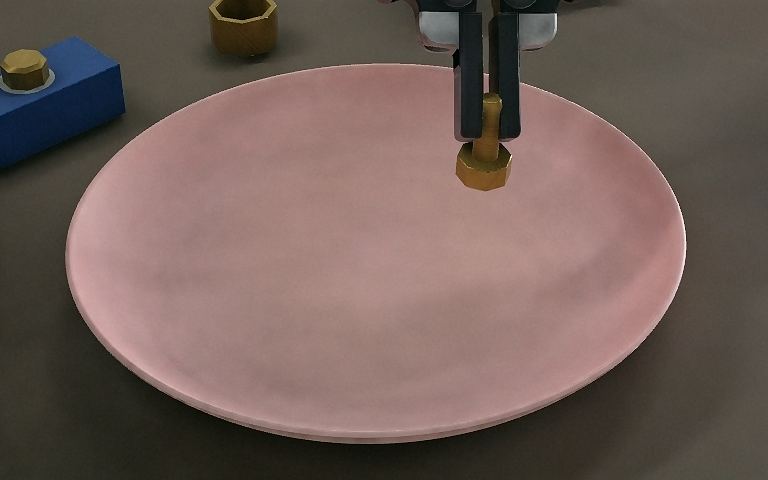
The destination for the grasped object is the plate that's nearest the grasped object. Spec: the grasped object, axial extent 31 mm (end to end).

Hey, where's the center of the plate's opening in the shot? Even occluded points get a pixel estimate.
[373, 222]
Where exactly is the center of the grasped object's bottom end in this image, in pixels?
[482, 177]
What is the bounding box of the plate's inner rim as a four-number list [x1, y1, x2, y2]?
[71, 69, 675, 428]
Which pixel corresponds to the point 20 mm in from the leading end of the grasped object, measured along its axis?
[488, 126]
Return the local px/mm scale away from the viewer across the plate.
1.8
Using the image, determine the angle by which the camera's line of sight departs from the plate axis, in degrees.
54°
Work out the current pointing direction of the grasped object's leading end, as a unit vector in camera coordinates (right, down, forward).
[-0.05, 0.76, 0.65]
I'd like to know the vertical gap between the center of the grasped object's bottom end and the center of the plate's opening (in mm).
18.2 mm
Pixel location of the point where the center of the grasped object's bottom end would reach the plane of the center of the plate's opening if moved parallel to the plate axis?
[481, 224]
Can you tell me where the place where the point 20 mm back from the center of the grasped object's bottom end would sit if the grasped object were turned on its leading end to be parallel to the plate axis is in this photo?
[483, 123]
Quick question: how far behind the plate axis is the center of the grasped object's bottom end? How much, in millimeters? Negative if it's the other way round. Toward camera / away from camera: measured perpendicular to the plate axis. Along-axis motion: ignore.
-1.0
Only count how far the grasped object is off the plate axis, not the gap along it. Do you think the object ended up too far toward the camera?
Yes
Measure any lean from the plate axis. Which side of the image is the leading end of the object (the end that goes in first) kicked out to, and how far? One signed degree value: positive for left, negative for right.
3°
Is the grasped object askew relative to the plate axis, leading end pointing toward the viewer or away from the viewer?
away
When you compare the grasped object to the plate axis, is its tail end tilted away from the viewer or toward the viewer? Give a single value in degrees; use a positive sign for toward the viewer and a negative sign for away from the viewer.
+4
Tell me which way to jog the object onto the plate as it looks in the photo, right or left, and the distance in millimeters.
Left, 34.6 millimeters
